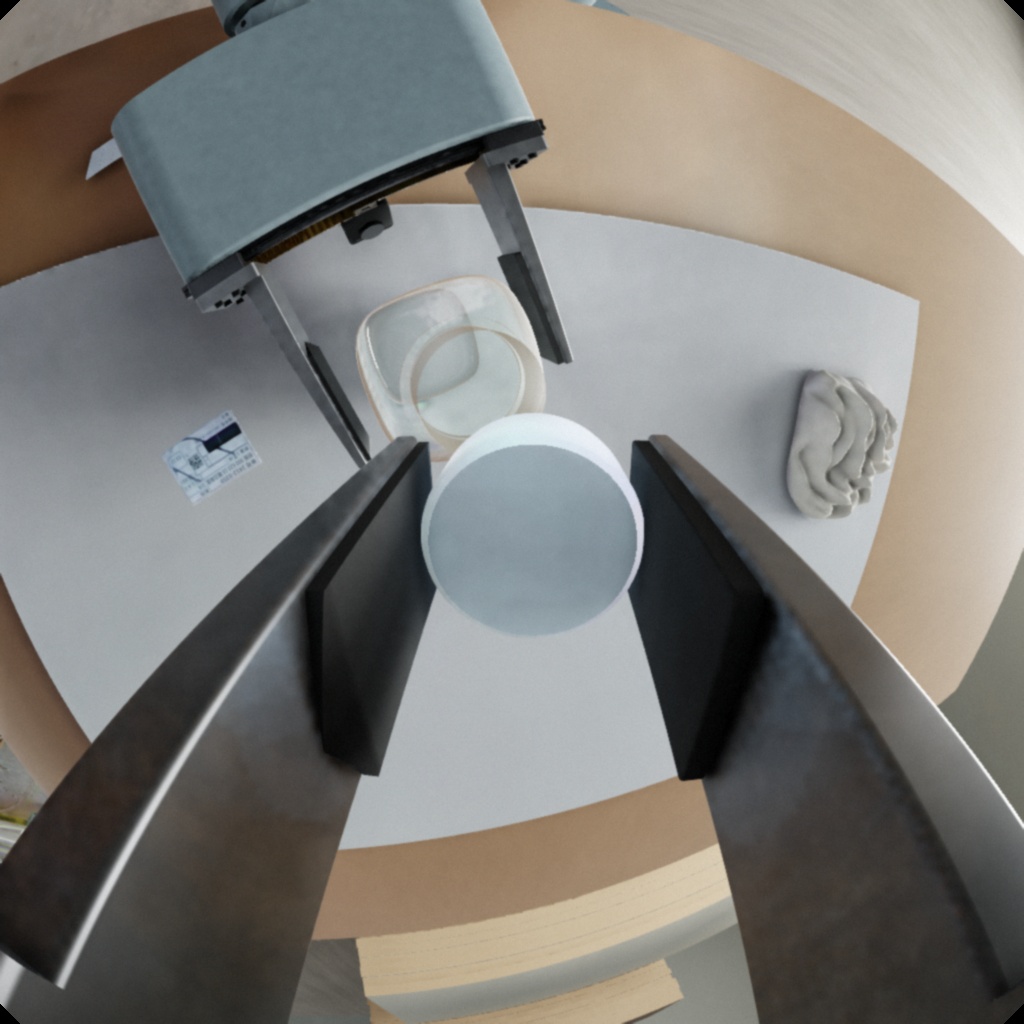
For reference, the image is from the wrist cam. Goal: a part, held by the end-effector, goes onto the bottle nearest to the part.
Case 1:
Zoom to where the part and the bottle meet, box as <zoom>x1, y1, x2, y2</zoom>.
<zoom>260, 230, 690, 660</zoom>
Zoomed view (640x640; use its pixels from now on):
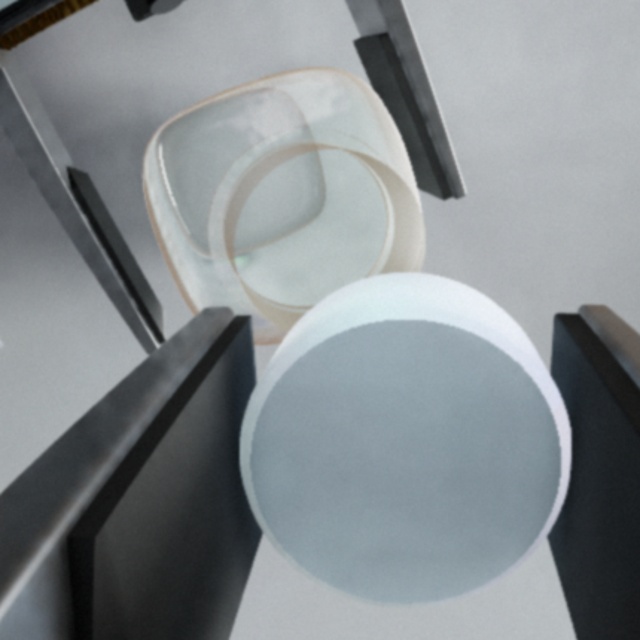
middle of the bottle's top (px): (332, 246)
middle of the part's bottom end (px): (406, 410)
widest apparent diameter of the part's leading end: 275 px
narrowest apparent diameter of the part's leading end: 258 px
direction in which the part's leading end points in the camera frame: [0.05, -0.35, 0.94]
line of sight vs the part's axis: 20 degrees
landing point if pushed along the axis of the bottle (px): (350, 339)
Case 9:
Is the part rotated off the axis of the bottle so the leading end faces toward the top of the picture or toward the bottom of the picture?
down
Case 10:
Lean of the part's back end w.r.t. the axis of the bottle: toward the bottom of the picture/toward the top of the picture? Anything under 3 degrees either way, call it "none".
up
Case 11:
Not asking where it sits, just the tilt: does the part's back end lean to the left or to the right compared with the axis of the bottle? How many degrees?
18 degrees left
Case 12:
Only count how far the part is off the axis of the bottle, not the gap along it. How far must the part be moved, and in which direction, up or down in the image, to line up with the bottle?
16.6 mm up
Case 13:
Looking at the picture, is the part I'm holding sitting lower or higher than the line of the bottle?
lower
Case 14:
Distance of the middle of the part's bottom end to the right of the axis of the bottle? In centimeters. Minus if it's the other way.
0.28
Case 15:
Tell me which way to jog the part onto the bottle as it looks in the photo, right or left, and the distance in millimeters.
Left, 2.8 millimeters
